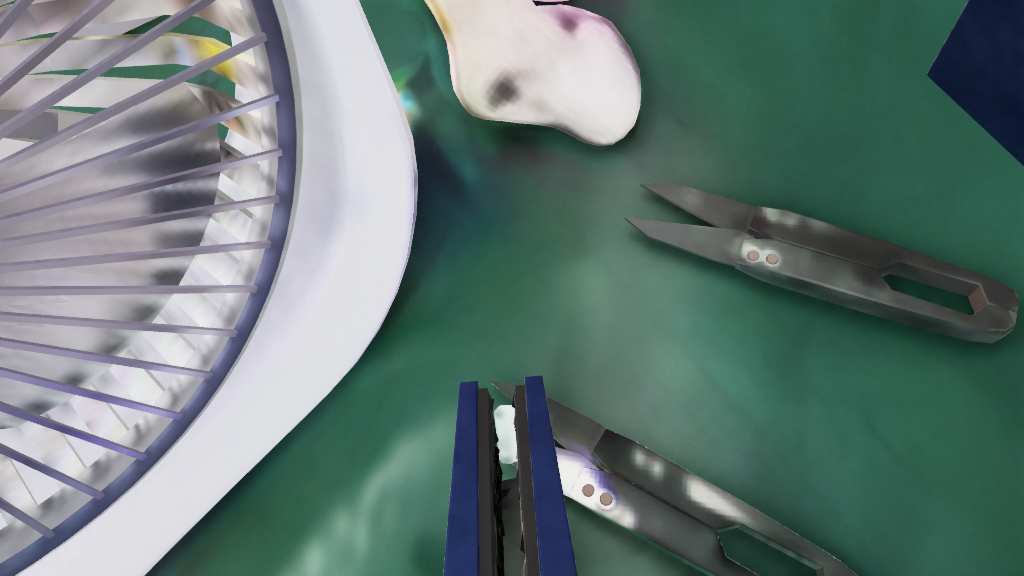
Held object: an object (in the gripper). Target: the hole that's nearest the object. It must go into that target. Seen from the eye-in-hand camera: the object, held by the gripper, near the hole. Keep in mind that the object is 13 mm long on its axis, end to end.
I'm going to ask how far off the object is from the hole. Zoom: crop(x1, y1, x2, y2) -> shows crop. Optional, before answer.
crop(440, 380, 610, 550)
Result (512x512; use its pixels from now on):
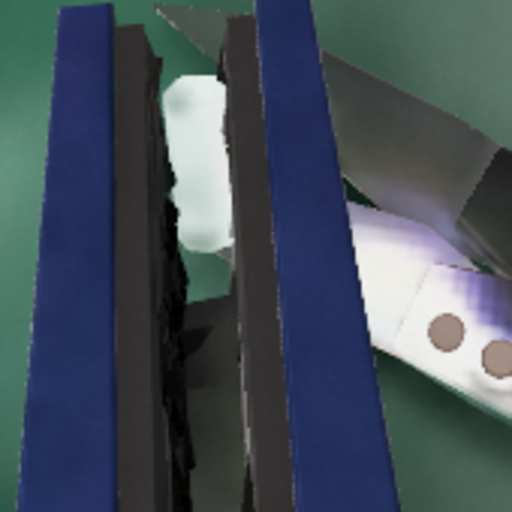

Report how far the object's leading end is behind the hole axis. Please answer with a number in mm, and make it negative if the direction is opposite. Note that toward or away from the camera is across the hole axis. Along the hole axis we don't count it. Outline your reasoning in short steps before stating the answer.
Leading end at (214, 245), hole at (174, 349)
Gap along the axis ≈ 6.8 mm
Pushed straight in, it lands at (231, 314)
Its miss has a component of 18.7 px away from the viewer
Scale that way ≈ 9.83 px/mm
Offset = 18.7 / 9.83 = 1.9 mm
Answer: +1.9

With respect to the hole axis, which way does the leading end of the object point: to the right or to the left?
Left

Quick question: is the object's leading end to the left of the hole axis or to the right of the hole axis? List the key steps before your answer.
Leading end at (214, 245), hole at (174, 349)
Gap along the axis ≈ 6.8 mm
Pushed straight in, it lands at (231, 314)
Its miss has a component of 63.9 px to the right
Scale that way ≈ 13.76 px/mm
Offset = 63.9 / 13.76 = 4.6 mm
Answer: Right

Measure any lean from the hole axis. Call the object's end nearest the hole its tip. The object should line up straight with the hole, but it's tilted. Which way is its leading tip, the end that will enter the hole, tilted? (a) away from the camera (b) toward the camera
b
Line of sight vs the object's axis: 61°
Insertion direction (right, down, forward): [0.18, 0.85, 0.49]
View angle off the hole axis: 46°
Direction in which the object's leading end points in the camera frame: [0.09, 0.96, 0.27]
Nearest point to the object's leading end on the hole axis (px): (156, 280)
